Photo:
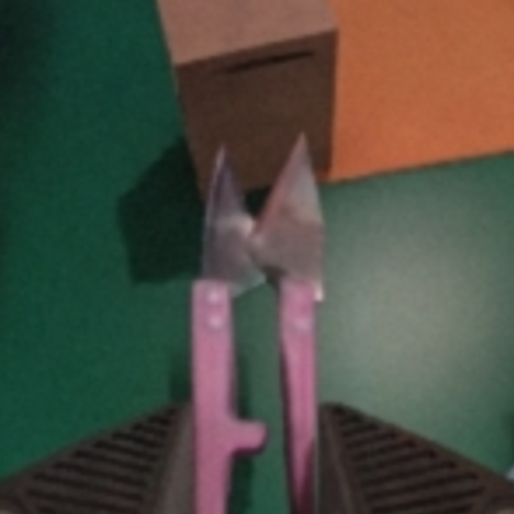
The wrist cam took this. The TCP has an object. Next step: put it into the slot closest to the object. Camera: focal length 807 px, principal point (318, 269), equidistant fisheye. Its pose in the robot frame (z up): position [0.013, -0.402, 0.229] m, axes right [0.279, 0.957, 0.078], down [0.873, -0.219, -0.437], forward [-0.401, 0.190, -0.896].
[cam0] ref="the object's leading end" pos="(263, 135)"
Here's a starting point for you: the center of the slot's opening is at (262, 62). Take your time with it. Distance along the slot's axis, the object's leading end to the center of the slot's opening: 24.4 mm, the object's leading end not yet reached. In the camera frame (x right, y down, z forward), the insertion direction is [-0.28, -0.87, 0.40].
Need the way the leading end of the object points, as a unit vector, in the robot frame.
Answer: [-0.96, 0.25, -0.10]
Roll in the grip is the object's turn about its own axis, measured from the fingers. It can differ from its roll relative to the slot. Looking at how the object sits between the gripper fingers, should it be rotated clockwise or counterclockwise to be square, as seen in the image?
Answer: Clockwise
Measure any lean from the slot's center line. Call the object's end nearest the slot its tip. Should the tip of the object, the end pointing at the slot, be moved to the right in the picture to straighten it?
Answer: No
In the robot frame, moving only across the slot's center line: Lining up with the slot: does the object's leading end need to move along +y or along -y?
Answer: +y
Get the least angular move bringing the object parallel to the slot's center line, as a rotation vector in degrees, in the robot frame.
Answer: [0, 6, 14]
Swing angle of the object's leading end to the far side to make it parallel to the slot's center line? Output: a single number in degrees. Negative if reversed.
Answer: -9
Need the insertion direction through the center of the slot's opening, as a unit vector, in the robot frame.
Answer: [-1.00, 0.00, 0.00]
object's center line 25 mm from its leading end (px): (263, 219)
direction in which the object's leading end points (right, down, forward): [-0.04, -0.85, 0.52]
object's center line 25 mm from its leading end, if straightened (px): (290, 222)
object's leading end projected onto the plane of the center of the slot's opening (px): (240, 61)
